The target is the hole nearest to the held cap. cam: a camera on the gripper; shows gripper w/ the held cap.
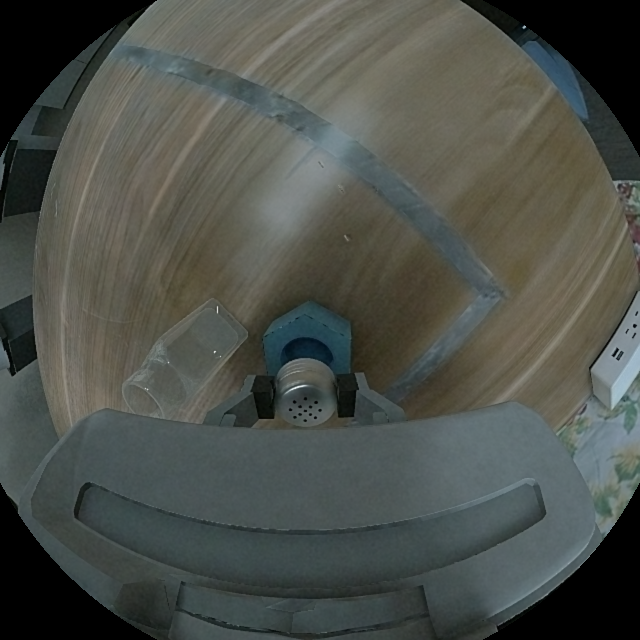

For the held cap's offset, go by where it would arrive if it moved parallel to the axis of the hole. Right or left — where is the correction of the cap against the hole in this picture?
Left

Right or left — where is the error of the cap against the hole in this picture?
Right

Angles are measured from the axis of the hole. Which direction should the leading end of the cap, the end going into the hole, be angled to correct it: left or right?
right

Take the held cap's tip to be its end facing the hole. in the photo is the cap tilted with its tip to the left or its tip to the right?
left

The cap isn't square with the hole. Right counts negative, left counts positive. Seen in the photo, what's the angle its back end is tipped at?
-7°
